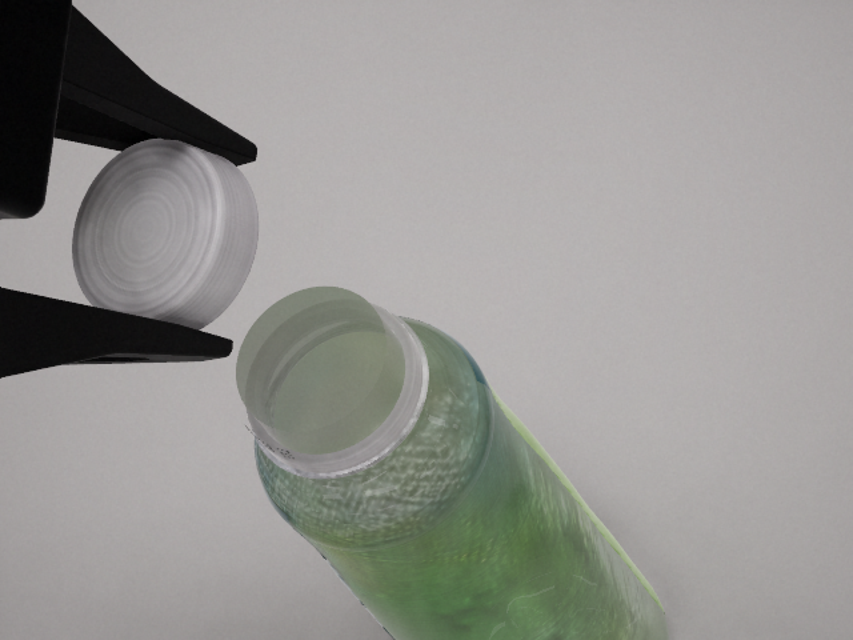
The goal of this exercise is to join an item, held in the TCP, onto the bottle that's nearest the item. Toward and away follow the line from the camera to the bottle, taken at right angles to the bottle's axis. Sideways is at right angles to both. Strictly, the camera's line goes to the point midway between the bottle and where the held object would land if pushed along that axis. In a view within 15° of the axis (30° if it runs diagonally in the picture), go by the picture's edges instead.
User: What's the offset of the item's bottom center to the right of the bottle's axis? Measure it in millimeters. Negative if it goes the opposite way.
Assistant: -4.9
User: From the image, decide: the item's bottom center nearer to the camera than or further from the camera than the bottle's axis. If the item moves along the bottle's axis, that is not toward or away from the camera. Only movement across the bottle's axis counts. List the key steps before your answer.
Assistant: Bottom at [182, 244], bottle at [310, 358]
Gap along the axis ≈ 28.7 mm
Pushed straight on, it lands at [235, 306]
Its miss has a component of 87.9 px further from the camera
Scale that way ≈ 3.8 px/mm
Offset = 87.9 / 3.8 = 23.1 mm
Answer: further
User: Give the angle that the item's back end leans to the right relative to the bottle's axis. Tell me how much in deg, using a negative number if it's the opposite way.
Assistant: -18
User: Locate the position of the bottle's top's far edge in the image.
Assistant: [267, 308]
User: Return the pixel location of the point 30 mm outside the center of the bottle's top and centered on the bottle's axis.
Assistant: [256, 294]
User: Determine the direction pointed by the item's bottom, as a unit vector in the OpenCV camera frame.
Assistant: [0.56, 0.23, 0.80]
